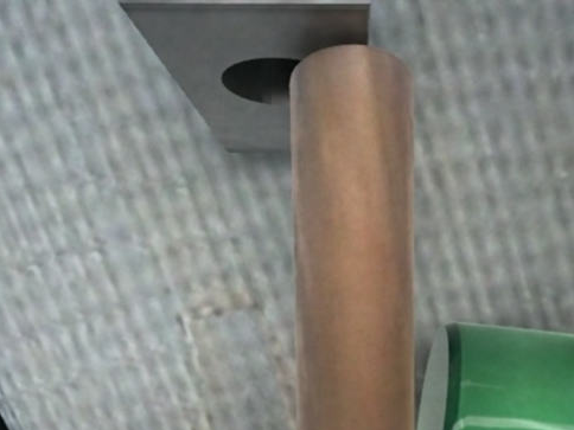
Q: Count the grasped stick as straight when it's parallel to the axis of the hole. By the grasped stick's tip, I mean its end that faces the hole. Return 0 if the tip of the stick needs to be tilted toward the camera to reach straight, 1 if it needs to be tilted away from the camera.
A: 0

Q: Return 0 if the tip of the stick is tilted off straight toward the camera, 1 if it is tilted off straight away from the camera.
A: 1

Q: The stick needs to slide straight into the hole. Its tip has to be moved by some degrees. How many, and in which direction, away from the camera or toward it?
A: 7 degrees, toward the camera.

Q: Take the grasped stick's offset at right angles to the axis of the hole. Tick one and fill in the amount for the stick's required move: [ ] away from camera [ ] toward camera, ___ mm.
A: Away from camera, 13.4 mm

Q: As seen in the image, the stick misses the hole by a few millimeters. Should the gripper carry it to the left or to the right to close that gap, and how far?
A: To the left, 17.7 mm
